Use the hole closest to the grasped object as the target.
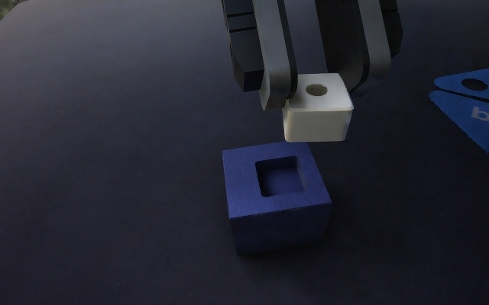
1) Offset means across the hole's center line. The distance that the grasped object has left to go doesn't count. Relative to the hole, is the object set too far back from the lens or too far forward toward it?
Too far forward toward the lens, 1.2 mm.
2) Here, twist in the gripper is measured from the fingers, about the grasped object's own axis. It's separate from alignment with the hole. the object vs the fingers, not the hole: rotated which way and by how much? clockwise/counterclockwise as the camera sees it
clockwise, 9°
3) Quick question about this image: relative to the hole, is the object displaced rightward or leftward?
It's displaced rightward.
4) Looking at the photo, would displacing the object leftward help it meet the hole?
Yes
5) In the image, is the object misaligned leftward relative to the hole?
No
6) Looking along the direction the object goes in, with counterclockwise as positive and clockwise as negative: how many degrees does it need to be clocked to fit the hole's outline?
9°
